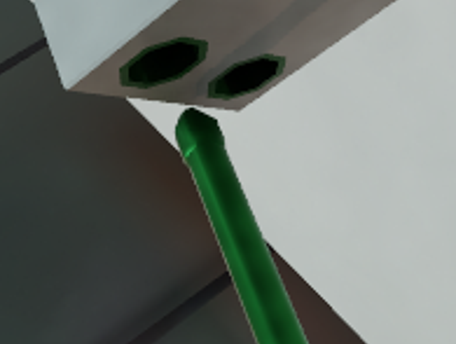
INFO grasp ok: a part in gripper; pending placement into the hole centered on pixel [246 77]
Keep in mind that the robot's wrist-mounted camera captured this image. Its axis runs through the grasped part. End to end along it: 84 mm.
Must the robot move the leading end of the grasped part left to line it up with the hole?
No
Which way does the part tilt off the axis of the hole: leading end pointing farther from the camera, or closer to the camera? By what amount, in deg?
22 degrees farther
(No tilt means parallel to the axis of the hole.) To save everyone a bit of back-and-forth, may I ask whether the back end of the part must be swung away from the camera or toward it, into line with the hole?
Away
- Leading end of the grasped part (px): (189,113)
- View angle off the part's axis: 46 degrees
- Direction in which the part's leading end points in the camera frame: [-0.32, -0.66, 0.68]
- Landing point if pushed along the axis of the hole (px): (184,102)
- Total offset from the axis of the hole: 9 mm
